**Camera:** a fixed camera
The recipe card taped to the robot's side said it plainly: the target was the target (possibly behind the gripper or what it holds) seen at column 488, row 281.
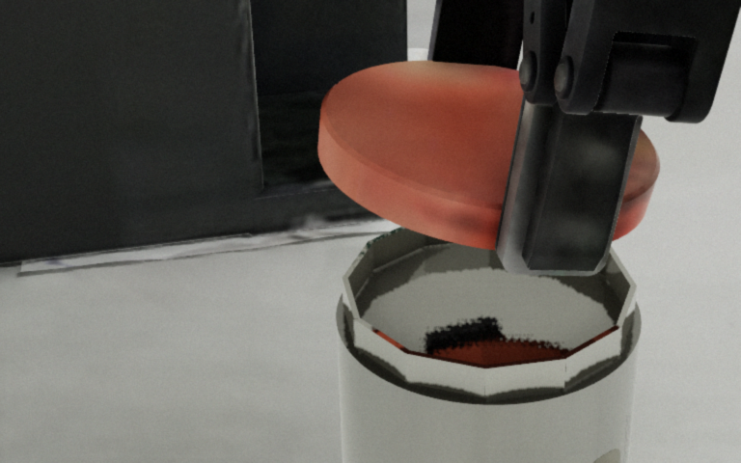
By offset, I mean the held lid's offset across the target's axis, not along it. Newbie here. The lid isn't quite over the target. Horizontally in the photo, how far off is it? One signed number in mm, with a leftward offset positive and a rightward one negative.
+2 mm

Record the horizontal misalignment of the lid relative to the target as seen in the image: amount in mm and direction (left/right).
2 mm left

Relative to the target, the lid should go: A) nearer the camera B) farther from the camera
A

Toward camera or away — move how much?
3 mm toward the camera.

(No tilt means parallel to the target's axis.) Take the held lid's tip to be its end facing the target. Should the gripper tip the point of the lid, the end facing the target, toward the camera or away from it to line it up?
Away from it

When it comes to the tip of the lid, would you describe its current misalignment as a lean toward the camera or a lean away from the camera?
Toward

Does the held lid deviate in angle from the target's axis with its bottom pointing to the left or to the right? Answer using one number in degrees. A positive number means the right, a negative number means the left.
-9

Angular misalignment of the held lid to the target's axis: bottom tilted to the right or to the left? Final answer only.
Left
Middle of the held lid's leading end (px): x=482, y=167
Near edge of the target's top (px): x=486, y=367
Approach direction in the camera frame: [0.03, 0.86, 0.50]
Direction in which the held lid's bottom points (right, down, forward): [-0.14, 0.87, 0.48]
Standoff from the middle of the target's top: 29 mm
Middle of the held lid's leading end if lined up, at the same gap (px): x=490, y=173
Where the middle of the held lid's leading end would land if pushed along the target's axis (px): x=480, y=275
